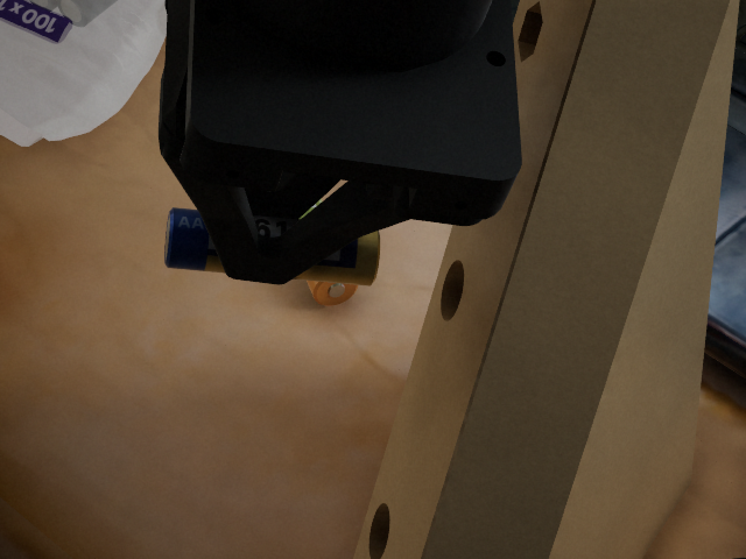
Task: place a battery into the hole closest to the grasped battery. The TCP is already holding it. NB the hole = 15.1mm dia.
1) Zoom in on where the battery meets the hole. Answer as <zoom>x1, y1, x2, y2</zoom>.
<zoom>100, 120, 510, 530</zoom>
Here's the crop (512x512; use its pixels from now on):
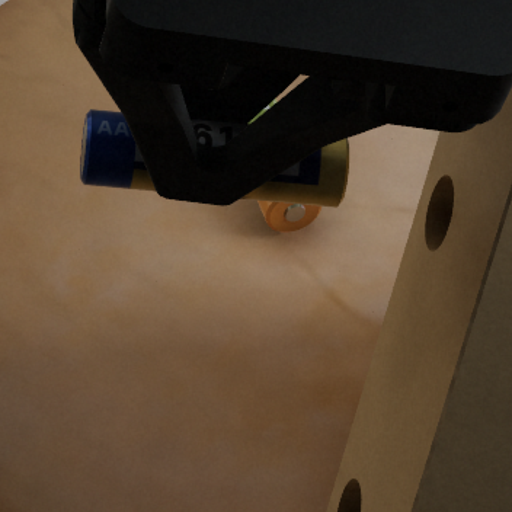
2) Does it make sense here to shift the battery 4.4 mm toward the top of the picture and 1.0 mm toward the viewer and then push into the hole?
Not yet. That move goes the wrong way. Swing the battery's tail end 6° toward the top of the picture and 7° toward the viewer, pivoting on its leading end. Shift the battery 4.4 mm toward the bottom of the picture and 1.0 mm toward the viewer. Then slide it straight in.
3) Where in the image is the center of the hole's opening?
(439,213)
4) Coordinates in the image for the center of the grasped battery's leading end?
(346,170)
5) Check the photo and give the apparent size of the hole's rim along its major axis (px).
78 px
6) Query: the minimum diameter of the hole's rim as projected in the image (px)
25 px
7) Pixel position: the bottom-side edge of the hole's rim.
(431,251)
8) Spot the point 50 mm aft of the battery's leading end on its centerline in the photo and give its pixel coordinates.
(86,146)
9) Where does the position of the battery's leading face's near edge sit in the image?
(351,172)
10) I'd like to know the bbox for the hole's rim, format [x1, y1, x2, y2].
[424, 174, 454, 251]
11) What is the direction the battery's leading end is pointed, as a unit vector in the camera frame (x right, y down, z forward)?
[0.98, 0.09, 0.16]
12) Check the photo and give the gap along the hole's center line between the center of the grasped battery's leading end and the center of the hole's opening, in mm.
19.9 mm
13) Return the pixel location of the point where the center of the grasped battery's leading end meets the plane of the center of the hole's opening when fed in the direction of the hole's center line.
(442,190)
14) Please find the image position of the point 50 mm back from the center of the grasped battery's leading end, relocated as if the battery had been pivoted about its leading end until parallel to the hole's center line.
(94,119)
